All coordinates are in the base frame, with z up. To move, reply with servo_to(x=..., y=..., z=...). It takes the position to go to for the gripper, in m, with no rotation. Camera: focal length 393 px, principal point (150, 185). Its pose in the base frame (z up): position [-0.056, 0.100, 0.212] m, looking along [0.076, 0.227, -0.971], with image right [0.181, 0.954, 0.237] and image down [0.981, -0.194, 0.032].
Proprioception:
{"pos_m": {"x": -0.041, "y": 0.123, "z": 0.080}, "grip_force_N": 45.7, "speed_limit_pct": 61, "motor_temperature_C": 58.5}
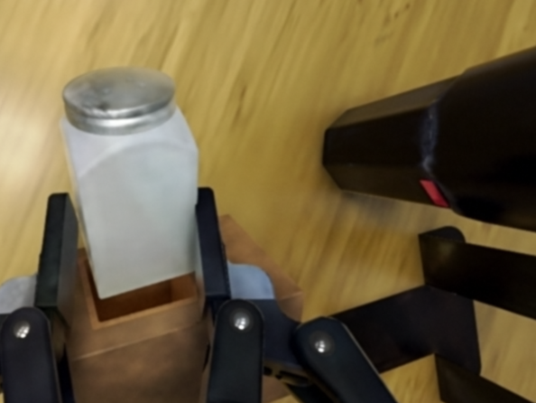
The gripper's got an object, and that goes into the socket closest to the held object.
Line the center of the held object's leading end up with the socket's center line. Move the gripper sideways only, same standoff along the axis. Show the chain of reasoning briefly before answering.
Now at {"x": -0.041, "y": 0.123, "z": 0.080}
Move by {"x": 0.001, "y": -0.001, "z": 0.002}
x: -0.041 + 0.001 = -0.040
y: 0.123 - 0.001 = 0.122
z: 0.080 + 0.002 = 0.082
So: servo_to(x=-0.040, y=0.122, z=0.082)
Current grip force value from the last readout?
45.7 N
